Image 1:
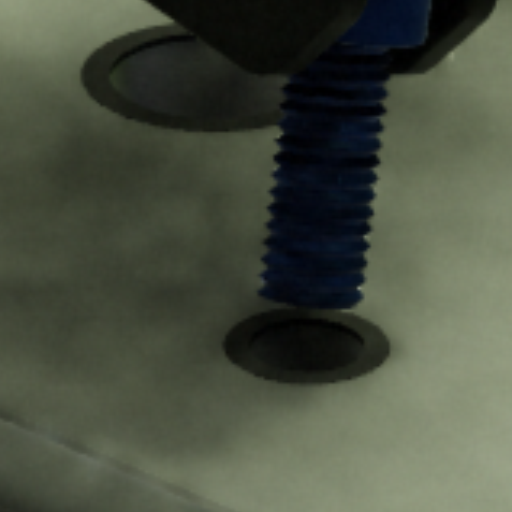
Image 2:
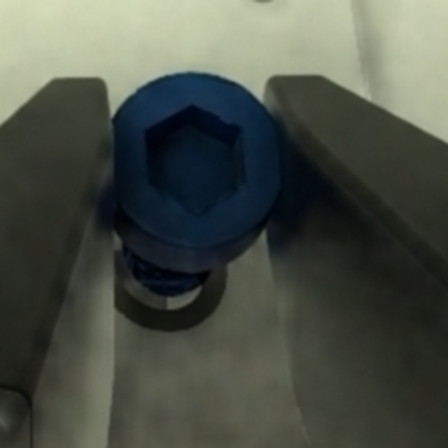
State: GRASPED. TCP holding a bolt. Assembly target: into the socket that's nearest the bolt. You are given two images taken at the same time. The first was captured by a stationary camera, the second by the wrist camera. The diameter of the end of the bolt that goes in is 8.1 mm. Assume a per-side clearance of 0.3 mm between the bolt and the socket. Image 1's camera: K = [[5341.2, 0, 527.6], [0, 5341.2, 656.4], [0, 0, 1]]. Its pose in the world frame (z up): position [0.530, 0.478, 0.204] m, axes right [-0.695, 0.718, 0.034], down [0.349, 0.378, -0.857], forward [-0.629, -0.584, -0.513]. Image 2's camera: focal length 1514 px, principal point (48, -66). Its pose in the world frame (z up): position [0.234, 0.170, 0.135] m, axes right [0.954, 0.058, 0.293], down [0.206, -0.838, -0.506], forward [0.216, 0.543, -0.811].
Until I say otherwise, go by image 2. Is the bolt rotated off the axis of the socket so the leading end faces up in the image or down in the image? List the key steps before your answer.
Leading end at (169, 248)
20 mm back along its center line: (186, 188)
If it were straight, that would be at (264, 158)
The difference has a component of 33.2 px down in the image
At about 12.56 px/mm, that's 33.2 / 12.56 = 2.6 mm
Its back end leans asin(2.6 / 20) = 7° that way, so its leading end points up in the image
=> Up
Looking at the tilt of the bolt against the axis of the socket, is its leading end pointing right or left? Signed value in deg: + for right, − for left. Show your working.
Leading end at (169, 248)
20 mm back along its center line: (186, 188)
If it were straight, that would be at (264, 158)
The difference has a component of 75.3 px left
At about 12.56 px/mm, that's 75.3 / 12.56 = 6.0 mm
Its back end leans asin(6.0 / 20) = 17° that way, so its leading end points right
=> 17
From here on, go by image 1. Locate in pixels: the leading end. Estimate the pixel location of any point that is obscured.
(309, 300)
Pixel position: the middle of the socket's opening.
(307, 345)
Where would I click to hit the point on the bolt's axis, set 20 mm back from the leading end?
(341, 38)
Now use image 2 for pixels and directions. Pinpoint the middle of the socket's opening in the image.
(160, 260)
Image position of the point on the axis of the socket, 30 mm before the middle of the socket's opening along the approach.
(307, 121)
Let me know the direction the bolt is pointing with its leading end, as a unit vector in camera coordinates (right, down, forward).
[0.01, 0.41, 0.91]
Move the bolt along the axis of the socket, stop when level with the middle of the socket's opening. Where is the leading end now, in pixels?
(154, 262)
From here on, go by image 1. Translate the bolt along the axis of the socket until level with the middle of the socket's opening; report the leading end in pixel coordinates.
(309, 341)
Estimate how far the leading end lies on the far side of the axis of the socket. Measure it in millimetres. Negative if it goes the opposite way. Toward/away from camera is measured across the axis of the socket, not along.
0.6
